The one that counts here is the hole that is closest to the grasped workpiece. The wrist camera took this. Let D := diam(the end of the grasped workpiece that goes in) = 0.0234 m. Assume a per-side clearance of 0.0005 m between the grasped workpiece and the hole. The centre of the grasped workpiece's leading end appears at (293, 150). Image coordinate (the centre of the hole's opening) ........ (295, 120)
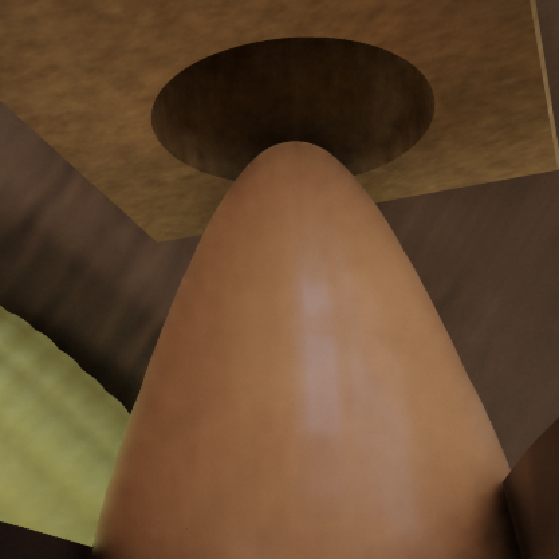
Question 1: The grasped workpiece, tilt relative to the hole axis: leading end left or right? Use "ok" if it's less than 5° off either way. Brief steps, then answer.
Leading end at (293, 150)
30 mm back along its center line: (312, 517)
If it were straight, that would be at (314, 523)
The difference has a component of 1.3 px left
At about 14.32 px/mm, that's 1.3 / 14.32 = 0.1 mm
Its rear end leans asin(0.1 / 30) = 0° that way
Answer: ok

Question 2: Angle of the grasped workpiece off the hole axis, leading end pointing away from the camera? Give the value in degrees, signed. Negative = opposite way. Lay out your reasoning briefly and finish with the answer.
If it were straight, the grasped workpiece would be seen about 61° from end-on
It's seen about 57° from end-on
Its rear end leans 61 - 57 = 4° towards the camera, so its leading end points away from the camera
Answer: 4

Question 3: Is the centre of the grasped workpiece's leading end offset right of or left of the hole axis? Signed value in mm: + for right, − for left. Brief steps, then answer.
Leading end at (293, 150), hole at (295, 120)
Gap along the axis ≈ 0.8 mm
Pushed straight in, it lands at (292, 142)
Its miss has a component of 3.9 px left
Scale that way ≈ 11.4 px/mm
Offset = 3.9 / 11.4 = 0.3 mm
Answer: -0.3

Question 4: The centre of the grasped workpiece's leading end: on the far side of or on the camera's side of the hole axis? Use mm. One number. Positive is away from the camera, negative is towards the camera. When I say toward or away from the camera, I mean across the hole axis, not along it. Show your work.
Leading end at (293, 150), hole at (295, 120)
Gap along the axis ≈ 0.8 mm
Pushed straight in, it lands at (292, 142)
Its miss has a component of 22.3 px away from the camera
Scale that way ≈ 5.72 px/mm
Offset = 22.3 / 5.72 = 3.9 mm
Answer: 3.9
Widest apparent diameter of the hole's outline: 284 px
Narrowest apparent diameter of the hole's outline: 147 px
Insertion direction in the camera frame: [-0.06, -0.82, 0.57]
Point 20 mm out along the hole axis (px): (309, 353)
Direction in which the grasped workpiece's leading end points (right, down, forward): [-0.05, -0.78, 0.63]
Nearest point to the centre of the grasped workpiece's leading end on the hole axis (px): (295, 128)
